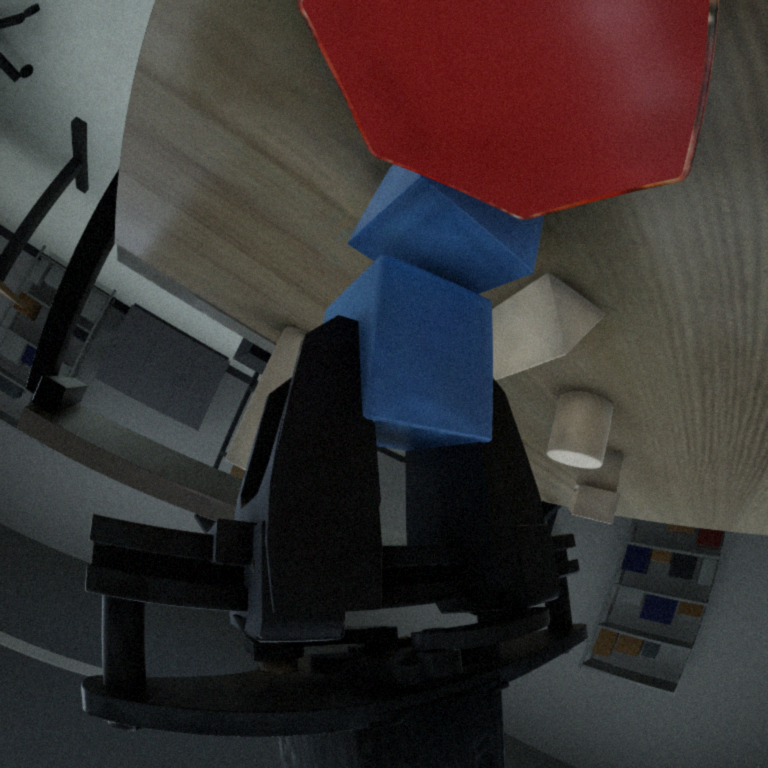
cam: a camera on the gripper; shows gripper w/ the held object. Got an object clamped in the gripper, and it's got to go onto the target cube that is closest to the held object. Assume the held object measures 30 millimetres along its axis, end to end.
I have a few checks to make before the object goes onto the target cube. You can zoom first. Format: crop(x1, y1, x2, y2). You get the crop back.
crop(230, 60, 630, 460)
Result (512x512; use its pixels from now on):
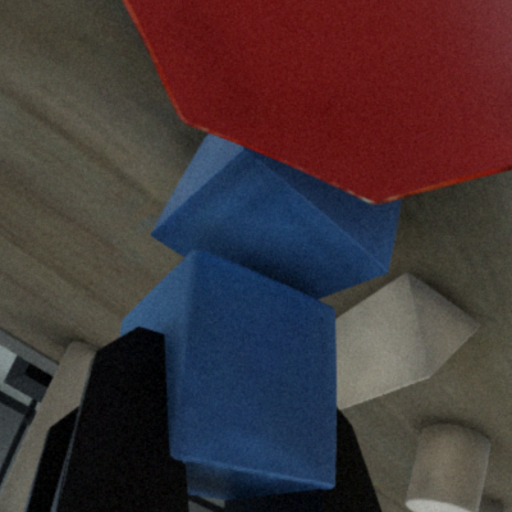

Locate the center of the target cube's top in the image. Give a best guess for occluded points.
(260, 249)

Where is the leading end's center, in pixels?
(223, 311)

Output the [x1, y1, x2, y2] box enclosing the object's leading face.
[120, 244, 338, 357]

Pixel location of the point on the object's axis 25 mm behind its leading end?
(211, 454)

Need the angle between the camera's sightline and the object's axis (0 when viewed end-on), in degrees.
61 degrees

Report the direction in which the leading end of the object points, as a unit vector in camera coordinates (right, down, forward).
[0.09, -0.95, 0.28]

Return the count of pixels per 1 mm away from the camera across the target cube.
3.6

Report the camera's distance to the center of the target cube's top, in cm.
8.1 cm

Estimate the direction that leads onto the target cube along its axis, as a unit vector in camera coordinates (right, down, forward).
[0.35, -0.89, 0.28]

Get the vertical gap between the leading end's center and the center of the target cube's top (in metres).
0.0077 m

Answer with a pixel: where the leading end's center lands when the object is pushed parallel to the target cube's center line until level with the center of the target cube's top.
(237, 277)

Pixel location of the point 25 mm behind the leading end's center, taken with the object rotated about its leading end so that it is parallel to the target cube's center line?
(169, 444)

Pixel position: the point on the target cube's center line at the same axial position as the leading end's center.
(246, 287)

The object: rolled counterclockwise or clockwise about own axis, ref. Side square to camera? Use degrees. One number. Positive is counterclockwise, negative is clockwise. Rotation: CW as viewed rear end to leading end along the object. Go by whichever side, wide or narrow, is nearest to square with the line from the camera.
-30

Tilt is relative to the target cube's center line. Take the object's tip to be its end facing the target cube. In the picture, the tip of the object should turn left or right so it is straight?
right

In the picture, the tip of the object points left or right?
left

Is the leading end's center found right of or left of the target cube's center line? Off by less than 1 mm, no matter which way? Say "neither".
left

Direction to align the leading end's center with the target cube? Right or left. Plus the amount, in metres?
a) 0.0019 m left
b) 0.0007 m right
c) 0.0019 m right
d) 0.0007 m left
c

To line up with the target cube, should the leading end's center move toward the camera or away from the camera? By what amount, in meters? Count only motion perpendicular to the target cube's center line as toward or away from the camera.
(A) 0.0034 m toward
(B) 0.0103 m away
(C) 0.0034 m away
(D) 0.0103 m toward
D

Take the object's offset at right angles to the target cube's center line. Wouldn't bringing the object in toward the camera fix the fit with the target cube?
Yes

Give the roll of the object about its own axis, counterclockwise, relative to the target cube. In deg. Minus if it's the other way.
1

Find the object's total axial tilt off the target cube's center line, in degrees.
15 degrees
